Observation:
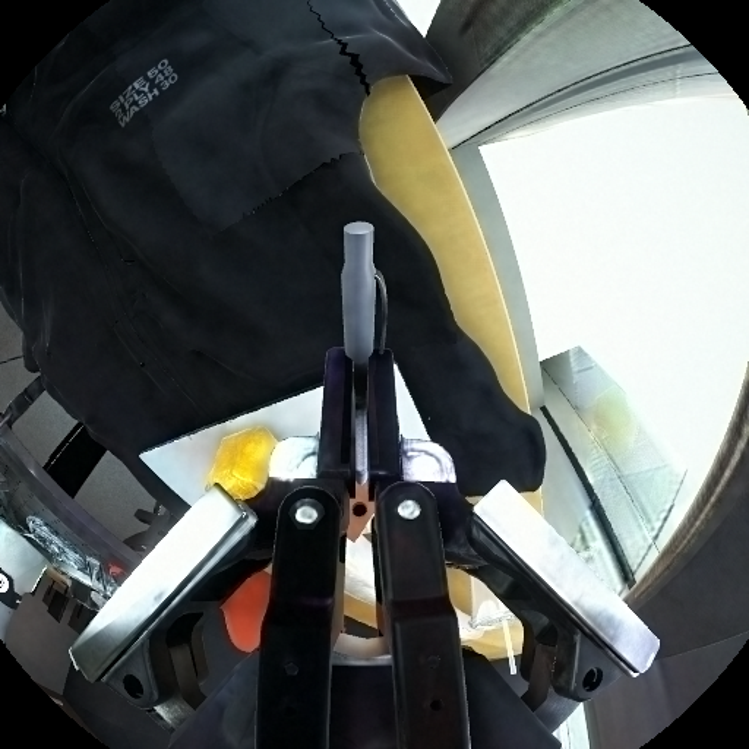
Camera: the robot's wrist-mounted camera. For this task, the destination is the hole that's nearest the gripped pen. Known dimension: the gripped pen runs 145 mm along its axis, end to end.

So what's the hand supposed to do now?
Tilt the gripped pen's rear end 10 degrees down in the image, pivoting on its leading end. Shift the gripped pen 0.9 mm left and 13.6 mm down in the image. Then slide it straight in.

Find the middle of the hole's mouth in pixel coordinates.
[359, 509]

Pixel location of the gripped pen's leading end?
[361, 483]

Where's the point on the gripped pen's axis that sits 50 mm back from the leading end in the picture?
[360, 446]

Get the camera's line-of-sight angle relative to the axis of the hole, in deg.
4 degrees

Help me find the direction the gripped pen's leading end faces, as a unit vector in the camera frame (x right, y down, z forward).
[-0.03, 0.62, 0.78]

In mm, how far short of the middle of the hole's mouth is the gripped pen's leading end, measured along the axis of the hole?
Unclear when looking along the axis: probably 5 to 25 mm. A look from the side would help.

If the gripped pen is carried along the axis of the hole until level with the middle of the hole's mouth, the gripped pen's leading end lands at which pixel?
[361, 487]

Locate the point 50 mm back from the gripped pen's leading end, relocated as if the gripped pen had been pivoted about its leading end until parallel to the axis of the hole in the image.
[360, 465]
